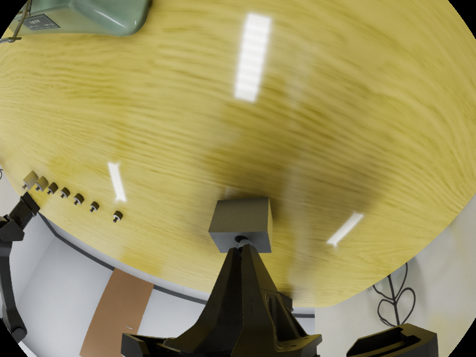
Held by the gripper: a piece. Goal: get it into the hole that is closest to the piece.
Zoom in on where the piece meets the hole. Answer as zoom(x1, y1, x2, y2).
zoom(190, 180, 290, 280)
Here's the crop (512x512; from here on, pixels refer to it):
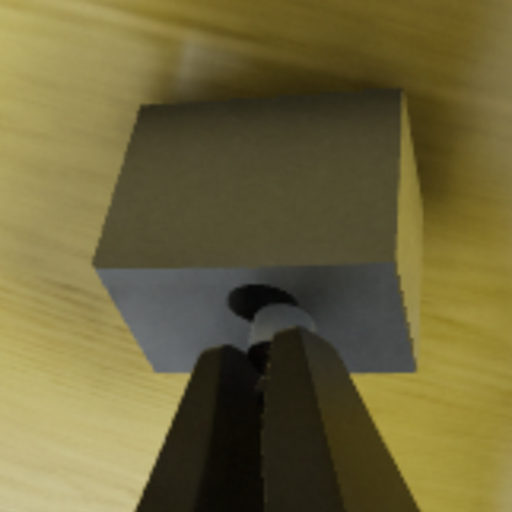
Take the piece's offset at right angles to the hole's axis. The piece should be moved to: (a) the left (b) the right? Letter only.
a
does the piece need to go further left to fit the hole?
yes
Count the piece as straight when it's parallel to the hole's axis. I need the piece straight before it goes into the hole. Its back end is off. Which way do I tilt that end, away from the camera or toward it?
Away from the camera.
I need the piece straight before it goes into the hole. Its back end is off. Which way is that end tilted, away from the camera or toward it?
Toward the camera.
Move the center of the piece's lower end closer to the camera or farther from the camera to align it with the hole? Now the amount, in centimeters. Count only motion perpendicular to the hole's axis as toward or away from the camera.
closer, 0.1 cm
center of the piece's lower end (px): (285, 322)
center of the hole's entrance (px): (262, 304)
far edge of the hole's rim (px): (260, 323)
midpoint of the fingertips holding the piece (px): (266, 348)
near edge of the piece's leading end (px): (288, 302)
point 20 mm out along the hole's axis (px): (242, 430)
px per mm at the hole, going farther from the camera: 3.8
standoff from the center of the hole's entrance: 0.2 cm
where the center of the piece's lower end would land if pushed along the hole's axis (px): (286, 310)
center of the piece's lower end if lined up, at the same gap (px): (261, 316)
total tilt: 8.1 degrees
